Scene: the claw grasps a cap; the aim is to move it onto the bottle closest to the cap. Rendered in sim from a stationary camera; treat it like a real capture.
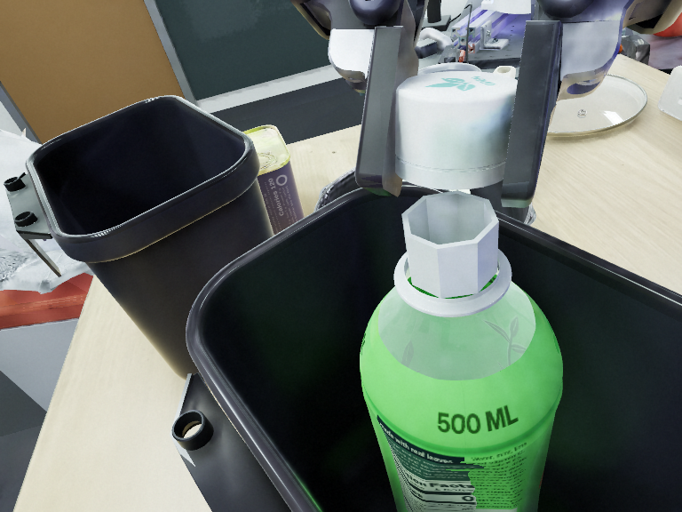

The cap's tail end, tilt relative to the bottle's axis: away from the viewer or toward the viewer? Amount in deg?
Away, 9.5 degrees

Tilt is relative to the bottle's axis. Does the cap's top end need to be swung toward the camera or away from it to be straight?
The top end needs to be swung toward the camera.
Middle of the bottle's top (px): (448, 217)

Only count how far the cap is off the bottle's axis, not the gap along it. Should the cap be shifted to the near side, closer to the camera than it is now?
Yes

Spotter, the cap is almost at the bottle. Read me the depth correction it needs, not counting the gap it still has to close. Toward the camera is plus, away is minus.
+11 mm
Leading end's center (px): (451, 167)
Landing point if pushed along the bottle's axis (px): (452, 193)
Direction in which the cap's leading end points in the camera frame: [0.06, 0.85, 0.53]
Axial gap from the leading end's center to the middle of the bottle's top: 8 mm

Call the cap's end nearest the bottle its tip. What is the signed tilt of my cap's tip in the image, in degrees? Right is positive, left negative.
-6.0°

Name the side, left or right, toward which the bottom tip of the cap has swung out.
left
